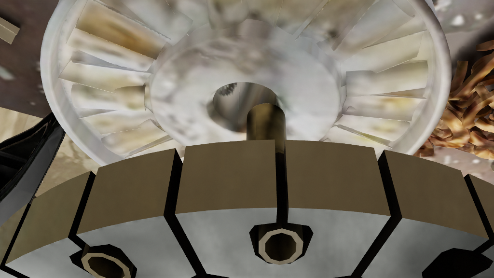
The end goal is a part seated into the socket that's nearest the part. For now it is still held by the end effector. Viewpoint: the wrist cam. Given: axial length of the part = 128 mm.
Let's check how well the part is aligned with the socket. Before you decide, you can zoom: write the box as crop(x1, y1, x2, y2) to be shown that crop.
crop(180, 18, 440, 278)
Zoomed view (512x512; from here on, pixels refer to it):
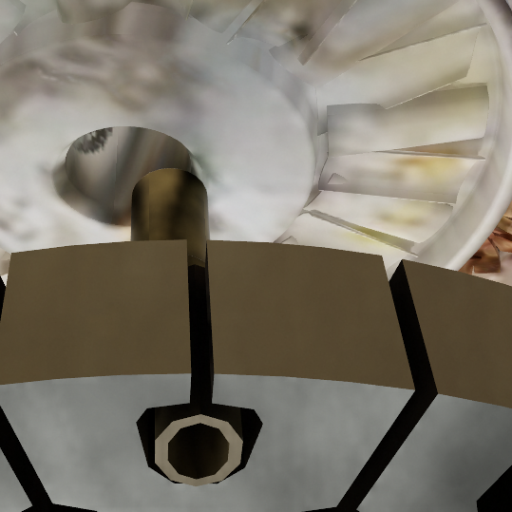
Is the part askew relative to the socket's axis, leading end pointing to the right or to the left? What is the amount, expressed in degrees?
Left, 1 deg
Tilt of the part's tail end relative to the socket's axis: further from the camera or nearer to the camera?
Nearer
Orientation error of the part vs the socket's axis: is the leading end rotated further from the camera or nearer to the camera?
Further
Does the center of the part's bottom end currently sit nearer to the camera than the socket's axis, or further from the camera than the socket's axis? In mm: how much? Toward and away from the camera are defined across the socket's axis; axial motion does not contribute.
Further, 3 mm
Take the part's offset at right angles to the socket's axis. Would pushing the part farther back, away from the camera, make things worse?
Yes
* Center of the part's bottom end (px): (169, 196)
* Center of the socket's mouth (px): (127, 179)
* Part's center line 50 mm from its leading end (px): (173, 435)
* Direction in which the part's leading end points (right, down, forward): [0.02, -0.68, 0.73]
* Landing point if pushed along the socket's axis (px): (169, 190)
